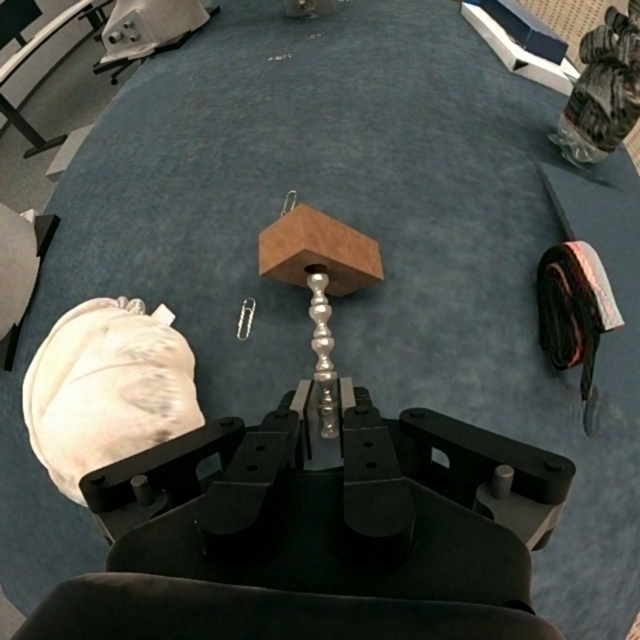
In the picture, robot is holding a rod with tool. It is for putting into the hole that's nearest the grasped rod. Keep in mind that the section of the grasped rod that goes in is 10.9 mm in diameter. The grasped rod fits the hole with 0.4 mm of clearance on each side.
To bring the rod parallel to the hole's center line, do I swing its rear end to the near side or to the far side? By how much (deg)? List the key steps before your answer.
If it were straight, the rod would be seen about 66° from end-on
It's seen about 72° from end-on
Its rear end leans 72 - 66 = 6° to the far side, so its leading end points to the near side
Final answer: 6° to the near side
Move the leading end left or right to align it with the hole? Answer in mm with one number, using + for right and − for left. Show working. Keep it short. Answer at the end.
Leading end at (317,276), hole at (315,268)
Gap along the axis ≈ 2.3 mm
Pushed straight in, it lands at (317,271)
Its miss has a component of 1.2 px right
Scale that way ≈ 1.99 px/mm
Offset = 1.2 / 1.99 = 0.6 mm
Final answer: -0.6
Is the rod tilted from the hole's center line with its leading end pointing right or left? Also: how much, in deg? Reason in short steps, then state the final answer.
Leading end at (317,276)
50 mm back along its center line: (325,376)
If it were straight, that would be at (326,375)
The difference has a component of 0.7 px left
At about 2.12 px/mm, that's 0.7 / 2.12 = 0.3 mm
Its rear end leans asin(0.3 / 50) = 0° that way
Final answer: 0°
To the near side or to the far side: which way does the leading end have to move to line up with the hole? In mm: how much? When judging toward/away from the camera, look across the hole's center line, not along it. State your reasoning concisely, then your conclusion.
Leading end at (317,276), hole at (315,268)
Gap along the axis ≈ 2.3 mm
Pushed straight in, it lands at (317,271)
Its miss has a component of 3.2 px to the far side
Scale that way ≈ 0.83 px/mm
Offset = 3.2 / 0.83 = 3.9 mm
Final answer: 3.9 mm to the near side
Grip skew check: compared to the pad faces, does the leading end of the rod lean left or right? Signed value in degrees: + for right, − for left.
-1
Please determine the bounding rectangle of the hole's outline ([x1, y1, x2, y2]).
[303, 263, 327, 273]
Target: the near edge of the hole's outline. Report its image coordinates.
(315,263)
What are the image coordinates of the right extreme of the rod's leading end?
(328,275)
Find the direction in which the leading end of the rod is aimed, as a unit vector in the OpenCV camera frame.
[-0.08, -0.98, 0.18]
